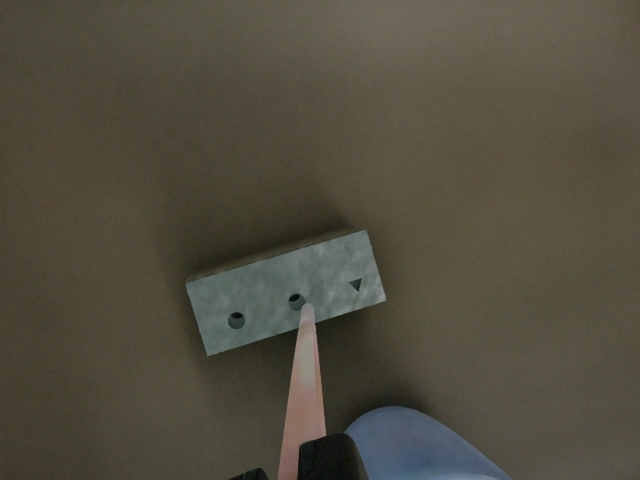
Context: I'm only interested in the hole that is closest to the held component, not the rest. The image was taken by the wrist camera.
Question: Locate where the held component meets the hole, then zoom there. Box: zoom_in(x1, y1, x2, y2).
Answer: zoom_in(270, 260, 370, 360)
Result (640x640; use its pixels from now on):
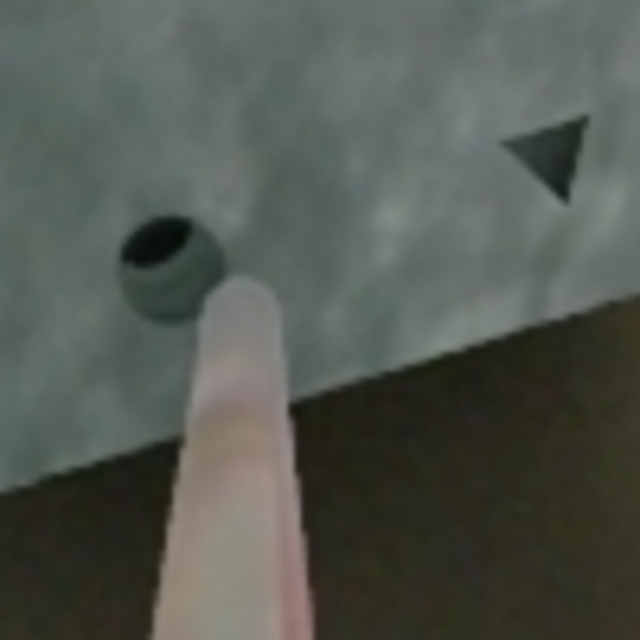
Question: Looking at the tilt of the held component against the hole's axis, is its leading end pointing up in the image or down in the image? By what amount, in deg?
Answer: down, 1 deg
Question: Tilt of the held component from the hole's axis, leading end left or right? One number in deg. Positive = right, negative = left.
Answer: +5
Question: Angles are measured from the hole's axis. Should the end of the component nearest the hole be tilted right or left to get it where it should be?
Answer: left
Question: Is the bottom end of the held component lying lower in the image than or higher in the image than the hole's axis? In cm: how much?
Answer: lower, 0.16 cm
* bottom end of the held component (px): (241, 311)
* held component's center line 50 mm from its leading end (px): (238, 446)
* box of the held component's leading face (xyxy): [204, 275, 277, 347]
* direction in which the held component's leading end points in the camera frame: [-0.02, -0.04, 1.00]
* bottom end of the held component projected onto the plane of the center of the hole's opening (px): (230, 294)
